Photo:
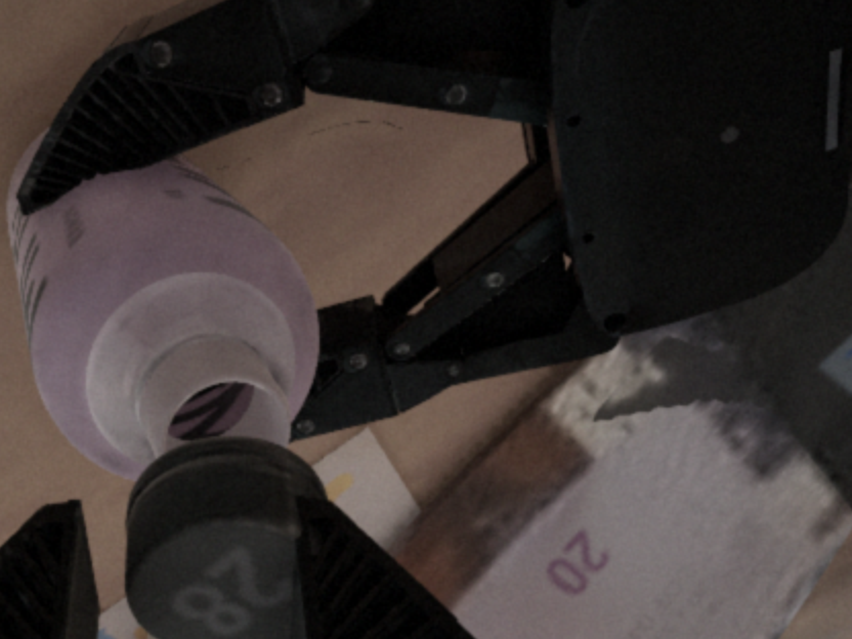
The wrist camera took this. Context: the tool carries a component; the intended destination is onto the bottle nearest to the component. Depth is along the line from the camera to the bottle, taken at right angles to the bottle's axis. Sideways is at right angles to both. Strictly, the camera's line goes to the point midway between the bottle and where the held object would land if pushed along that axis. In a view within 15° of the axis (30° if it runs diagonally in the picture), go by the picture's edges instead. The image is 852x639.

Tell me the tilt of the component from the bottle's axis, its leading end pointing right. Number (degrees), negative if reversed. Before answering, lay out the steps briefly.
Leading end at (227, 513)
10 mm back along its center line: (229, 560)
If it were straight, that would be at (245, 551)
The difference has a component of 18.5 px left
At about 6.97 px/mm, that's 18.5 / 6.97 = 2.7 mm
Its back end leans asin(2.7 / 10) = 16° that way, so its leading end points right
Final answer: 16
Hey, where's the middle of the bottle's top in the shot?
(226, 438)
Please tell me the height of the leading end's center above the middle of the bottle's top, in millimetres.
22.1 mm
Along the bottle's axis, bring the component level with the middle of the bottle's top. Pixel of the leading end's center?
(194, 445)
